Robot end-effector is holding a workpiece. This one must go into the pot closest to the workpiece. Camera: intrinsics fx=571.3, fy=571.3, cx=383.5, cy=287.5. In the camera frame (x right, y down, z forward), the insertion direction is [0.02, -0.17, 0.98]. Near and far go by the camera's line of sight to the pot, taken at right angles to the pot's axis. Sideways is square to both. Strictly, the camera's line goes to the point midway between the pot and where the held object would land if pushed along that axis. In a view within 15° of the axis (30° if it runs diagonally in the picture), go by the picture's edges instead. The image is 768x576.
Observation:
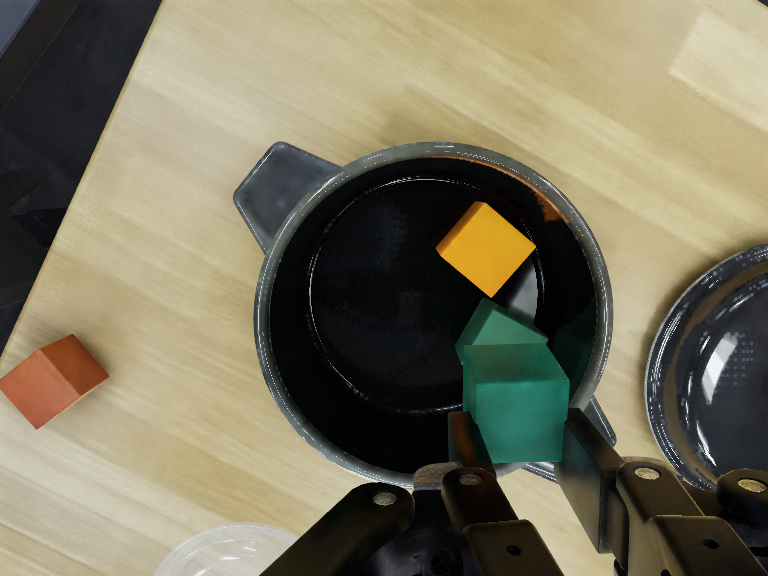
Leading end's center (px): (503, 380)
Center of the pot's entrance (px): (433, 327)
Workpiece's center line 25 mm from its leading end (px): (520, 422)
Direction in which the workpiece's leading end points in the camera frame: [0.01, -0.31, 0.95]
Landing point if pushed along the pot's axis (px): (493, 363)
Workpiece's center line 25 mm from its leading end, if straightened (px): (520, 411)

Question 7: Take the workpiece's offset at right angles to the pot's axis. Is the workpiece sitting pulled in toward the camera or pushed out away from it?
Pushed out away from the camera, 20.3 mm.

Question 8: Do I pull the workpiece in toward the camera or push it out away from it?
Pull it in toward the camera, 20.3 mm.

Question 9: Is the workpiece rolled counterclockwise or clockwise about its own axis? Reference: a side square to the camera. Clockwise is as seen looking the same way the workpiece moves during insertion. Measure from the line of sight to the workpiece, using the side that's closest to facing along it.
Clockwise

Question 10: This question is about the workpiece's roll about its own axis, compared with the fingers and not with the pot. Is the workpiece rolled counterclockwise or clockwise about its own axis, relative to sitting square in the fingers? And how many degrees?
0 deg

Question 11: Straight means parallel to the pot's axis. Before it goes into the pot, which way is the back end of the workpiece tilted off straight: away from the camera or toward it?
The back end is tilted 8° away from the camera.
